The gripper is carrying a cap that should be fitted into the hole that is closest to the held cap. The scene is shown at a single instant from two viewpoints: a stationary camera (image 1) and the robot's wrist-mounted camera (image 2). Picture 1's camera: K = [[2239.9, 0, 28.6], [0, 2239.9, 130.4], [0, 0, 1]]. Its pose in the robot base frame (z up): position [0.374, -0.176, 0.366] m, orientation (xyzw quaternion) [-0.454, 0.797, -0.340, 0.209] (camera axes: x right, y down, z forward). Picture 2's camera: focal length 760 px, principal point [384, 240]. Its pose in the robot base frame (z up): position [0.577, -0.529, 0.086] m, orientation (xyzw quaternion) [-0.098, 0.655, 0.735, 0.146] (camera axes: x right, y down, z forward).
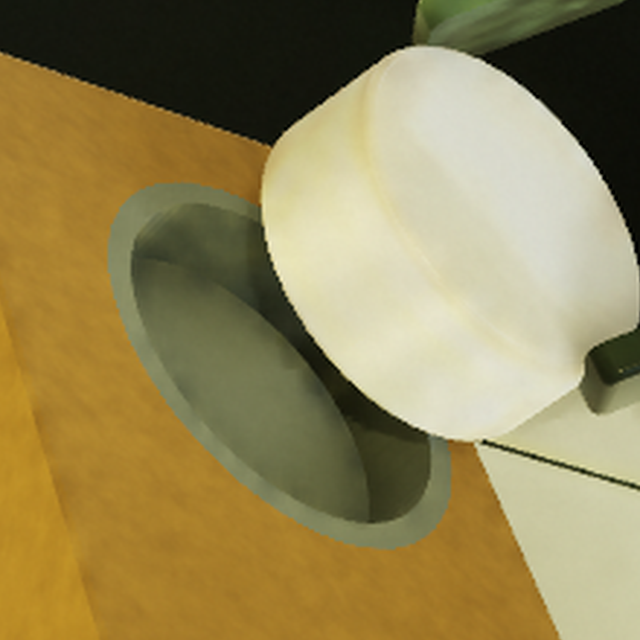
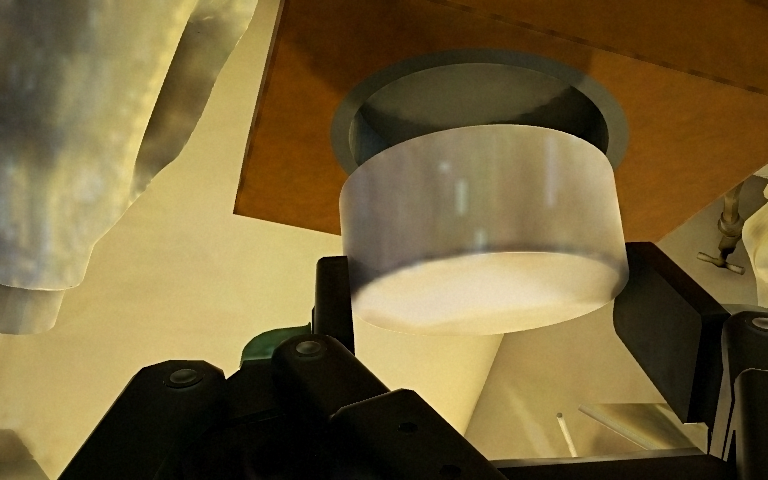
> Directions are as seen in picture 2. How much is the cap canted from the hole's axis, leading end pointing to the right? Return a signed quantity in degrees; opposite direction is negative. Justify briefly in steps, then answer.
Leading end at [473, 190]
20 mm back along its center line: [482, 272]
If it were straight, that would be at [471, 269]
The difference has a component of 11.3 px to the right
At about 4.61 px/mm, that's 11.3 / 4.61 = 2.5 mm
Its back end leans asin(2.5 / 20) = 7° that way, so its leading end points to the left
Answer: -7

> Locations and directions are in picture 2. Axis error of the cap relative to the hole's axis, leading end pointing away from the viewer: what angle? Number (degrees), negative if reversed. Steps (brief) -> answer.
If it were straight, the cap would be seen about 58° from end-on
It's seen about 65° from end-on
Its back end leans 65 - 58 = 7° away from the viewer, so its leading end points toward the viewer
Answer: -7

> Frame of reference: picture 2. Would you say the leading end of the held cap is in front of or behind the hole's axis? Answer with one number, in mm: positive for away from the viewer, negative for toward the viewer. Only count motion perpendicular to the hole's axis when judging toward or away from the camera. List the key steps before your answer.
Picture 2: leading end at [473, 190], hole at [475, 148]
Picture 1: leading end at [398, 277], hole at [284, 356]
Let g be the gap along the axis, d the offset away from picture 2's camera, and s the offset to the right in picture 2
s ≈ -0.4 mm
In picture 2 it looks 9.6 mm out along the axis: 0.82 g + 0.57 d = 9.6
In picture 1 it looks 23.0 mm out along the axis: 0.87 g - 0.48 d - 0.13 s = 23.0
Solving: g = 19.9 mm, d = -11.8 mm
Answer: -11.8
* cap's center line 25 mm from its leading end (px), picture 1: [504, 202]
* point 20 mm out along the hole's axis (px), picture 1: [363, 285]
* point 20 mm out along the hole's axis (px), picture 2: [474, 216]
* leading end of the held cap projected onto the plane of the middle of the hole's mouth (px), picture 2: [475, 120]
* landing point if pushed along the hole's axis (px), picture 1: [320, 346]

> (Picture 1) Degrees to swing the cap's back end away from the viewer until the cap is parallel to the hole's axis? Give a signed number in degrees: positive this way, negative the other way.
+8

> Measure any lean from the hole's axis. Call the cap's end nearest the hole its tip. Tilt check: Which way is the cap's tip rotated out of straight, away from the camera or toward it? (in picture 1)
The tip is rotated 8° away from the camera.
